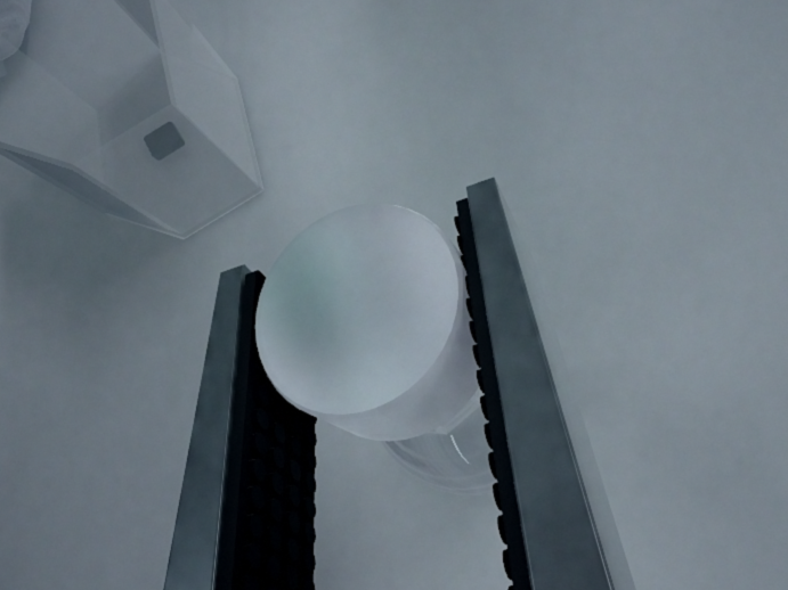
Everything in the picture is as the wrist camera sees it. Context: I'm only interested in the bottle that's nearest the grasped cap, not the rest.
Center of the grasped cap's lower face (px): [400, 341]
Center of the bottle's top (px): [417, 369]
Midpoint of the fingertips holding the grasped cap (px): [380, 276]
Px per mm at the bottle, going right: 4.6
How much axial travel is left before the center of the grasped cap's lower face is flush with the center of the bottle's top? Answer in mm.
Can't tell exactly from nearly end-on: about 32 to 50 mm. A look from the side would settle it.
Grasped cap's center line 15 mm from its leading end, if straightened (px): [381, 325]
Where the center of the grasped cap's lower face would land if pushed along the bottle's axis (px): [437, 372]
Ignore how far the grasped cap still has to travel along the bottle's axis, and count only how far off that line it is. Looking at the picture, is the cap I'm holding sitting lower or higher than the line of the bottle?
lower
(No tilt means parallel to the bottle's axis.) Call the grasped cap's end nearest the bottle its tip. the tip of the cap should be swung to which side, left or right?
left
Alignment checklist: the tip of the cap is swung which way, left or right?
right
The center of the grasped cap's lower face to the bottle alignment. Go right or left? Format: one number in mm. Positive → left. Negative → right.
4.4
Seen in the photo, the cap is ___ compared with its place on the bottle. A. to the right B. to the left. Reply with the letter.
A
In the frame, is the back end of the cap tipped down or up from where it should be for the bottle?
up
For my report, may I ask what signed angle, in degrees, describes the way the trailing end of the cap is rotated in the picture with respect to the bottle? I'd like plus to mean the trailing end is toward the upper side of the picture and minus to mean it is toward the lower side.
+9°
